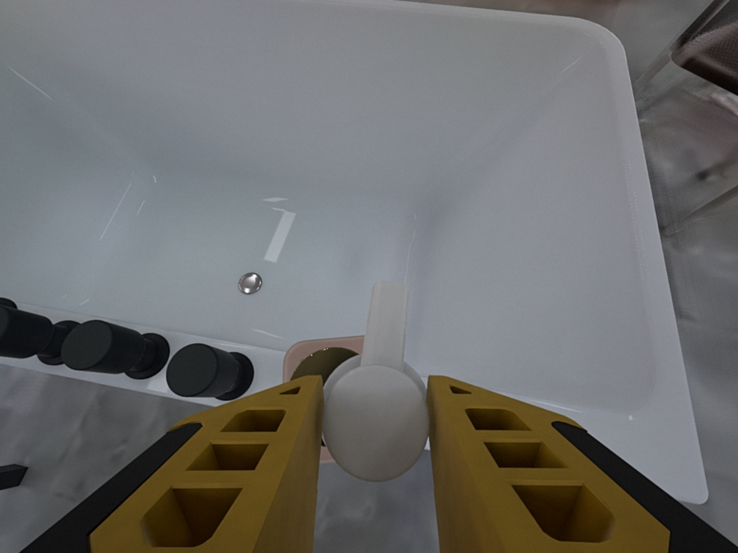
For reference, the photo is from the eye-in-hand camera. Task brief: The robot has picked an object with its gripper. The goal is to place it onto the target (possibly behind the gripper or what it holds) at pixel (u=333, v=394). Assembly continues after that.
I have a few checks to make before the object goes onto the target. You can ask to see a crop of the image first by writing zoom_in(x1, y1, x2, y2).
zoom_in(230, 243, 540, 553)
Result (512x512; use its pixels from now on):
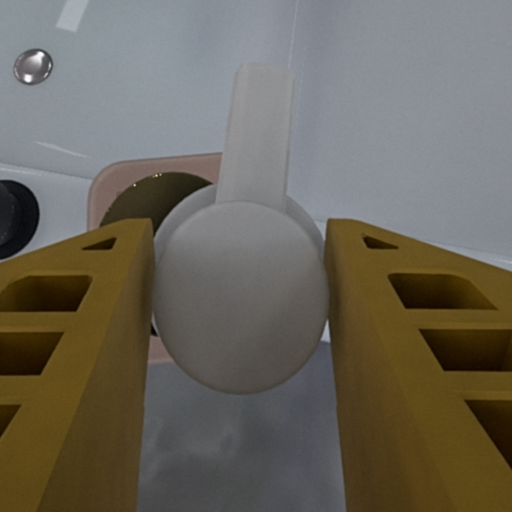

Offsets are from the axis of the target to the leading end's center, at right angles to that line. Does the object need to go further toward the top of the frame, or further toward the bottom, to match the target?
Further toward the top

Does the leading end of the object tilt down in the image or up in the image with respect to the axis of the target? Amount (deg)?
1.7° up

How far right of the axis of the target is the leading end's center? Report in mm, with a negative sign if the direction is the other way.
17.9

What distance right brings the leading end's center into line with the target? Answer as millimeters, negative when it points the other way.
-17.9
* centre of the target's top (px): (170, 249)
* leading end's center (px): (238, 276)
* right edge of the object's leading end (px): (332, 276)
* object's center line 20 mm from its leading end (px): (239, 283)
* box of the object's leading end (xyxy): [146, 181, 332, 384]
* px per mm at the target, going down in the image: 4.1

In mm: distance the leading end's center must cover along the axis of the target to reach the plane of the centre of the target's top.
Unclear from nearly end-on: about 8 to 24 mm. A side view would settle it.
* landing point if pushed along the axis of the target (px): (238, 274)
